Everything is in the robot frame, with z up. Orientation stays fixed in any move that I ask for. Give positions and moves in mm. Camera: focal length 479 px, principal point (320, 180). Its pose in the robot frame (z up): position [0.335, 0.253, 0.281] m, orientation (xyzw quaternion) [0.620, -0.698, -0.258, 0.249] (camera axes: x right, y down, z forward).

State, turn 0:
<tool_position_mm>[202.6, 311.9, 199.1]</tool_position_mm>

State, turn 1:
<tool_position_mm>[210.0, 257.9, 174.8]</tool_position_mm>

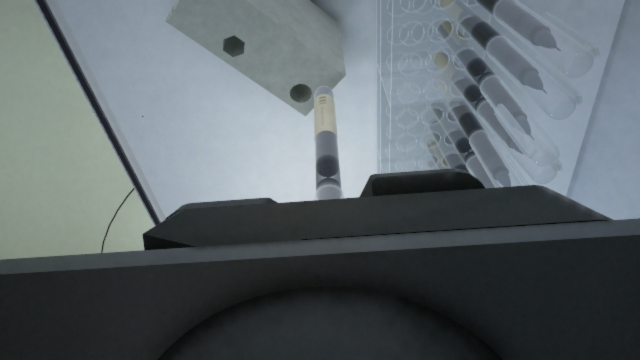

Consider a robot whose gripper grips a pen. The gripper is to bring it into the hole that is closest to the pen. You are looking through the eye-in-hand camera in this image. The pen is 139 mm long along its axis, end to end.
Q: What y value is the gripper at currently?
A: 257.9
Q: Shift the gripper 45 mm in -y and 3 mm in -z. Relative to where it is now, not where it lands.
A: [0.0, -45.0, -3.0]
